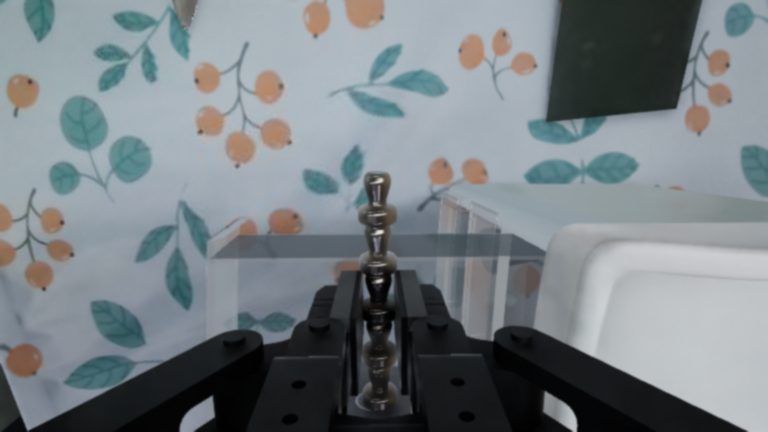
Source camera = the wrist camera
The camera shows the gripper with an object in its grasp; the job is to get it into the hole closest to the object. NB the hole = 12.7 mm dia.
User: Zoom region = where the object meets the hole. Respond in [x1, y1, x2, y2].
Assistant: [270, 232, 470, 432]
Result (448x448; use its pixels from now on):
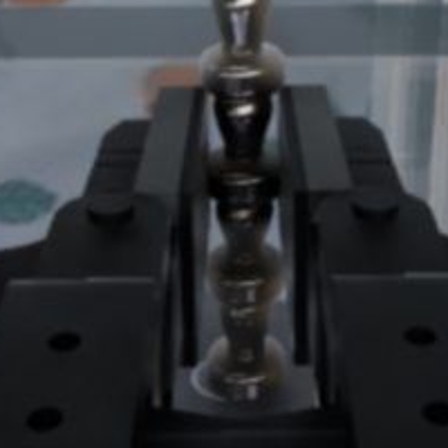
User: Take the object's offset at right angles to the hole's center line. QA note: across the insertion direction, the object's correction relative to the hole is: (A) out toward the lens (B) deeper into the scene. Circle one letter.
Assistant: B
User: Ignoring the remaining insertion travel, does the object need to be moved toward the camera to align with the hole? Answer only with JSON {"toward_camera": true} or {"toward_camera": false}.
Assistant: {"toward_camera": false}
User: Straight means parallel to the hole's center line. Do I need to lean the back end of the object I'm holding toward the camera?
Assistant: No.
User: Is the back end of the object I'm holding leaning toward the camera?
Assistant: Yes.
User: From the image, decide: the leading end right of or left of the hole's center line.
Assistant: right
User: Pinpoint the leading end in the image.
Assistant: x=246, y=383
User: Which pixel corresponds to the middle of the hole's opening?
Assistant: x=236, y=376
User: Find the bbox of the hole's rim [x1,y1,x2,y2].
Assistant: [196, 355, 277, 398]
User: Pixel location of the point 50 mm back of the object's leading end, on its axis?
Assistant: x=242, y=69
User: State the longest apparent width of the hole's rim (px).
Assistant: 81 px
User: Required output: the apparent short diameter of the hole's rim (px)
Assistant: 43 px
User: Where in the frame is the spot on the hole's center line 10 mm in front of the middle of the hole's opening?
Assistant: x=235, y=315
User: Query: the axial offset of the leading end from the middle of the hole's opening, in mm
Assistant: 1.8 mm
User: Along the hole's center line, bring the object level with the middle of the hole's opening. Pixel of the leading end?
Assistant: x=246, y=394
